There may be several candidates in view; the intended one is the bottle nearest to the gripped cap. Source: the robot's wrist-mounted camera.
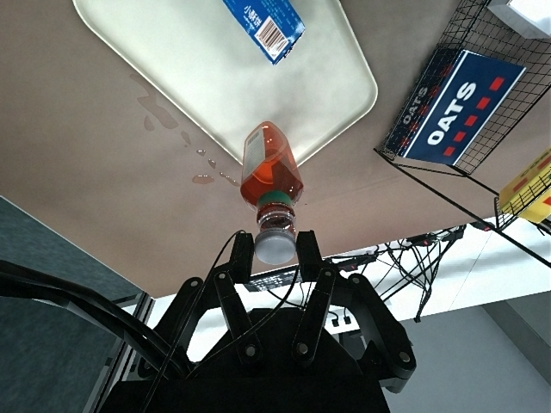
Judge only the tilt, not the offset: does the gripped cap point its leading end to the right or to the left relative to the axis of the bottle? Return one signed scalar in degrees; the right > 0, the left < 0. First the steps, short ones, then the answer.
Leading end at [275, 242]
10 mm back along its center line: [275, 250]
If it were straight, that would be at [275, 251]
The difference has a component of 0.7 px to the left
At about 1.07 px/mm, that's 0.7 / 1.07 = 0.7 mm
Its back end leans asin(0.7 / 10) = 4° that way, so its leading end points to the right
=> 4

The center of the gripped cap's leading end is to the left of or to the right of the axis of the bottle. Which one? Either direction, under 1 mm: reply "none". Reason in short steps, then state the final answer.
Leading end at [275, 242], bottle at [278, 236]
Gap along the axis ≈ 6.0 mm
Pushed straight on, it lands at [274, 238]
Its miss has a component of 3.7 px to the left
Scale that way ≈ 1.0 px/mm
Offset = 3.7 / 1.0 = 3.7 mm
=> left

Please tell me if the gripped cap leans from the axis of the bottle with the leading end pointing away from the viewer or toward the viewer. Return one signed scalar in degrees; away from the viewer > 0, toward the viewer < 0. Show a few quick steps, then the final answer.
Leading end at [275, 242]
10 mm back along its center line: [275, 250]
If it were straight, that would be at [275, 251]
The difference has a component of 0.5 px toward the viewer
At about 0.67 px/mm, that's 0.5 / 0.67 = 0.7 mm
Its back end leans asin(0.7 / 10) = 4° that way, so its leading end points away from the viewer
=> 4
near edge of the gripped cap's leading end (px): [273, 227]
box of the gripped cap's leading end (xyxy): [254, 227, 295, 256]
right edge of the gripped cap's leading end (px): [295, 241]
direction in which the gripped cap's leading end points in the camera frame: [-0.01, -0.58, 0.81]
